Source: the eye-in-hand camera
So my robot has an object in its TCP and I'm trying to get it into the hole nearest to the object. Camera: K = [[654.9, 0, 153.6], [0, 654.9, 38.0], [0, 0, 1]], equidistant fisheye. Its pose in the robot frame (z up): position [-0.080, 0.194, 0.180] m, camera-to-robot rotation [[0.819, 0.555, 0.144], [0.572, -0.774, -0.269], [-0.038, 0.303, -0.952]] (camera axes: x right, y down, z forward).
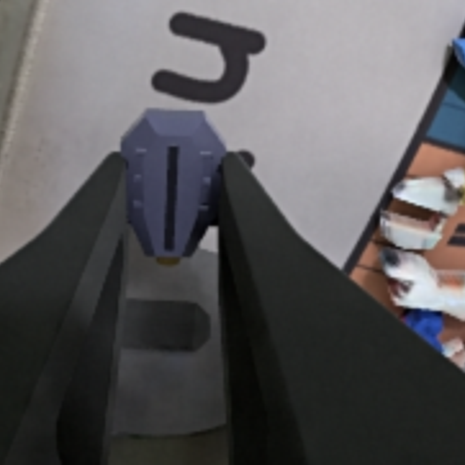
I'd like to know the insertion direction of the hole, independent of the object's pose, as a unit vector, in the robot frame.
[0.55, -0.84, 0.00]
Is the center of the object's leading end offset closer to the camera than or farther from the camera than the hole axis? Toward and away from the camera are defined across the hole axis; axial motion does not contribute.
Closer
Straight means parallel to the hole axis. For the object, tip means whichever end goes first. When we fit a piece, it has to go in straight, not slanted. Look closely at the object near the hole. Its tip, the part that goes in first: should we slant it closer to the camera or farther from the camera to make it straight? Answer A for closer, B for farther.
B
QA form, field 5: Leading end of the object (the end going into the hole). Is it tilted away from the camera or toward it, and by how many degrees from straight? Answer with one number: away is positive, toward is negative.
-5.0°
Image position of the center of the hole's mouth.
x=155, y=324
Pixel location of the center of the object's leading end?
x=168, y=259
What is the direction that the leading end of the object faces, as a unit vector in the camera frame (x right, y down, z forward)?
[-0.03, 0.97, 0.22]
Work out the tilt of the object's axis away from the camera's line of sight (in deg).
58.0 deg
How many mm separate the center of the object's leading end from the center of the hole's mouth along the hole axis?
19.0 mm
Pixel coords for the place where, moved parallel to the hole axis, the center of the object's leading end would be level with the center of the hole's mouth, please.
x=164, y=333
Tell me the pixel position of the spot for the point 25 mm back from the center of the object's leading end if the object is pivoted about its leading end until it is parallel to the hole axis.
x=173, y=138
